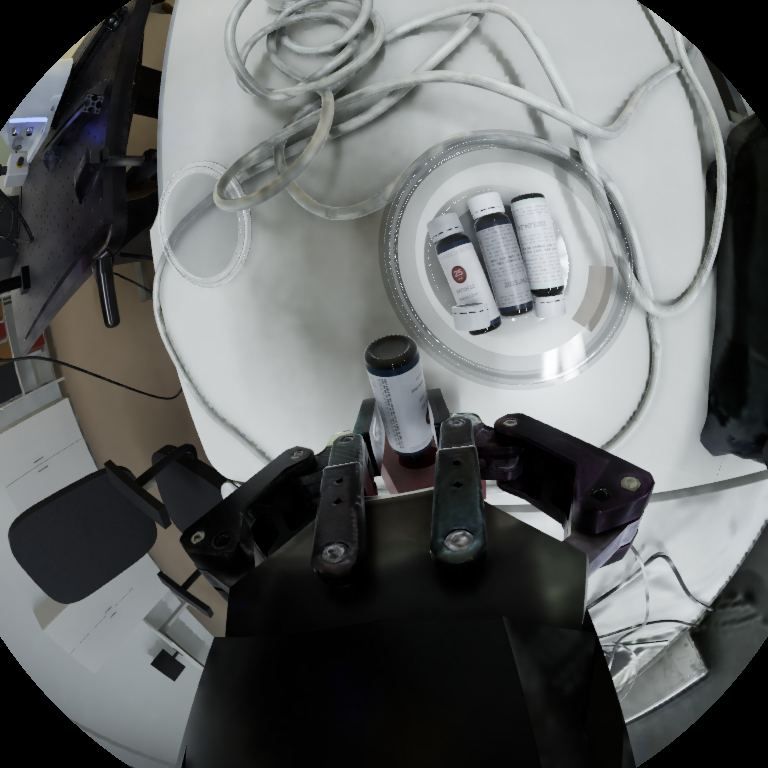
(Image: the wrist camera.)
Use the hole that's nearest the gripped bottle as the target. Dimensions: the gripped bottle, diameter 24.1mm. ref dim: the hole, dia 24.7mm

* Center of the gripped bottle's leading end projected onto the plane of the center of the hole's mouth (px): [415, 458]
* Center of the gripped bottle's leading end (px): [414, 451]
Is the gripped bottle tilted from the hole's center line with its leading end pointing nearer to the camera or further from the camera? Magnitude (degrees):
20° further
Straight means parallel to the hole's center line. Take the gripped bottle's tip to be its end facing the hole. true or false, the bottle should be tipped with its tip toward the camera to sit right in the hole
true
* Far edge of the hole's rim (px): [417, 446]
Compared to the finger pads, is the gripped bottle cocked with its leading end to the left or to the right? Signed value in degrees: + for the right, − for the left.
0
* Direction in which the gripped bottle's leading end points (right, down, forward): [0.21, 0.76, 0.61]
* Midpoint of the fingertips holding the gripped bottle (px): [405, 411]
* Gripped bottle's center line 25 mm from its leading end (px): [407, 421]
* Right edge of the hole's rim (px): [440, 452]
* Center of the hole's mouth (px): [419, 456]
